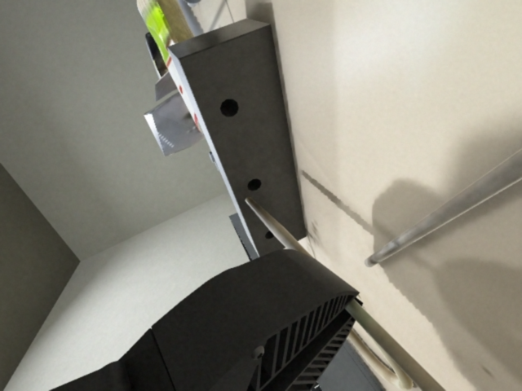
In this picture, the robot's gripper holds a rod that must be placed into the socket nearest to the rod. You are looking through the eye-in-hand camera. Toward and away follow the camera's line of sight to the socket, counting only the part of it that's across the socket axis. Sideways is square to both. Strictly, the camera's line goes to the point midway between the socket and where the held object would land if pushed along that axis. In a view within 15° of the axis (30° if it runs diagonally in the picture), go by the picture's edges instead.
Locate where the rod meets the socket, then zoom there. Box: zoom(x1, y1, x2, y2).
zoom(200, 150, 300, 250)
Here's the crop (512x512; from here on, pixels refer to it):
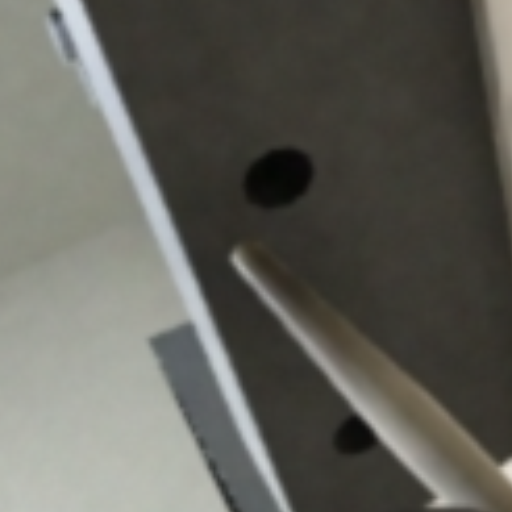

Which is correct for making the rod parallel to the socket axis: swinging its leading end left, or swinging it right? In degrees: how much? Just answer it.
7° right

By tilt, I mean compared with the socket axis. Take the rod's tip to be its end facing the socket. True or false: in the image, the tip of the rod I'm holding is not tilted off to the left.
False

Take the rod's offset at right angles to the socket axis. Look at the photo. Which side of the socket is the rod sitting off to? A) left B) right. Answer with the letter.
A

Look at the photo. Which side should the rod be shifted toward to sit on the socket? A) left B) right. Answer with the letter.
B
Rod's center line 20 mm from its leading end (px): (326, 335)

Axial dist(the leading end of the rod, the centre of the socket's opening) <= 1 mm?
No

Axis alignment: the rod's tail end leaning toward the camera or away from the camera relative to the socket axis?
Toward

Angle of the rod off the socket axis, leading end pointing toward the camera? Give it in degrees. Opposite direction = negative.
-5
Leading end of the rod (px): (247, 254)
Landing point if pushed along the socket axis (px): (236, 237)
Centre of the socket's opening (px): (278, 179)

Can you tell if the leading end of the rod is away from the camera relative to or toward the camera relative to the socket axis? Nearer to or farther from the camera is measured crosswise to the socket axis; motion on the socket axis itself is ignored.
Away
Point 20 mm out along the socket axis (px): (349, 276)
